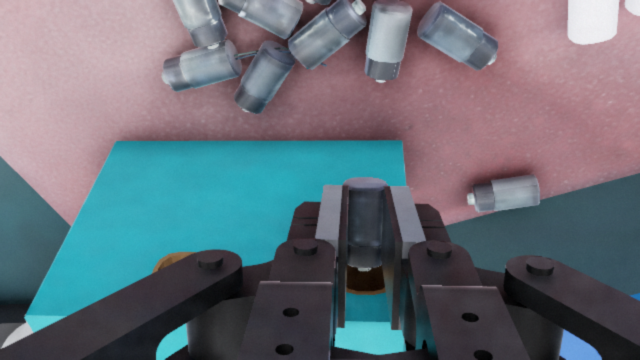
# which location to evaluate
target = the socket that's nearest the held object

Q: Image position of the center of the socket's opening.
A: [365, 273]

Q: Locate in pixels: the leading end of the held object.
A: [363, 268]

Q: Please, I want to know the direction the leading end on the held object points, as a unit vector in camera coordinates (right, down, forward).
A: [0.01, 0.94, 0.33]

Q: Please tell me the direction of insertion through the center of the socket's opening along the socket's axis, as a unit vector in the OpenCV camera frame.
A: [0.04, 0.75, 0.66]

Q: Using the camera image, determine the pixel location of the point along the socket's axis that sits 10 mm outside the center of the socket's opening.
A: [365, 250]

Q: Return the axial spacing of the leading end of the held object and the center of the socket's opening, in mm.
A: 2.5 mm

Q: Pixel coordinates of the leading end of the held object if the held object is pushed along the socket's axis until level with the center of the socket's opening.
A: [363, 274]

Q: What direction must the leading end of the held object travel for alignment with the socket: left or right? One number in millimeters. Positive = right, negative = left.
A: 0.4

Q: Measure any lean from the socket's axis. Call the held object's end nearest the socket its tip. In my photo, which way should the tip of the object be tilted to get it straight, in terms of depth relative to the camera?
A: Away from the camera

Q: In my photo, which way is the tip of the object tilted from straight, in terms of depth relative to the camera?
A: Toward the camera

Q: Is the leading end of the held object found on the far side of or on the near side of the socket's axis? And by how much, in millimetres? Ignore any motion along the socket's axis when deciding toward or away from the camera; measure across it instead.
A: near side, 0.3 mm
